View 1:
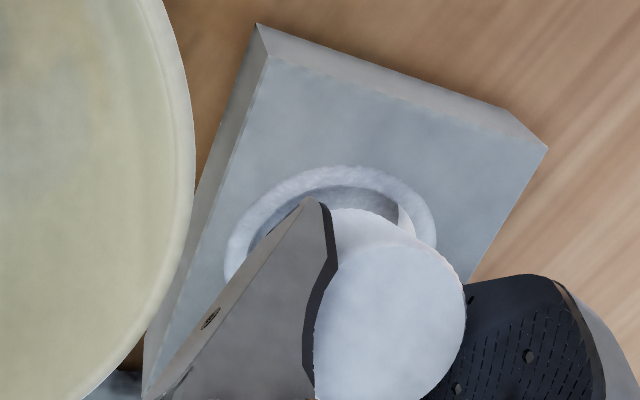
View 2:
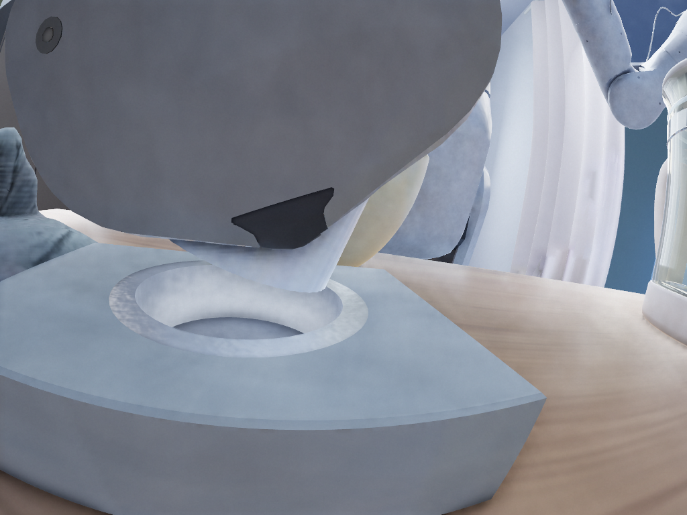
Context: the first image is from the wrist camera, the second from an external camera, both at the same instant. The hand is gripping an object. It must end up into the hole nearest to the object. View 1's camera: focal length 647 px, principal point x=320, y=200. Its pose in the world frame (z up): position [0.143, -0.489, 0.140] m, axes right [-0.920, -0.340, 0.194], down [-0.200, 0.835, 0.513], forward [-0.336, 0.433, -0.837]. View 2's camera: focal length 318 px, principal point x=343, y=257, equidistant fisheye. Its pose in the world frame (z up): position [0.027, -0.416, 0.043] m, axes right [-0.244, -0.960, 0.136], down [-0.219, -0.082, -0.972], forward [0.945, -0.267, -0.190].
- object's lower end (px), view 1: x=340, y=288
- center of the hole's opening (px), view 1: x=332, y=260
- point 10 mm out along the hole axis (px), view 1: x=342, y=287
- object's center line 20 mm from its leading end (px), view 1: x=376, y=325
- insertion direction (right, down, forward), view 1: [-0.19, -0.51, 0.84]
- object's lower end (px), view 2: x=237, y=244
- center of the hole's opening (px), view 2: x=239, y=291
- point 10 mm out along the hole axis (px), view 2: x=242, y=240
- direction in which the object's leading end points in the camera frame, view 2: [-0.44, 0.89, 0.11]
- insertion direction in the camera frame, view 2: [-0.14, 0.97, 0.19]
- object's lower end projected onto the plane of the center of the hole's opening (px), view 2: x=235, y=291
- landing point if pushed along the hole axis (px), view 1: x=332, y=263

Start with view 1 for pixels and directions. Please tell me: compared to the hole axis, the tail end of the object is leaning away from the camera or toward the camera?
toward
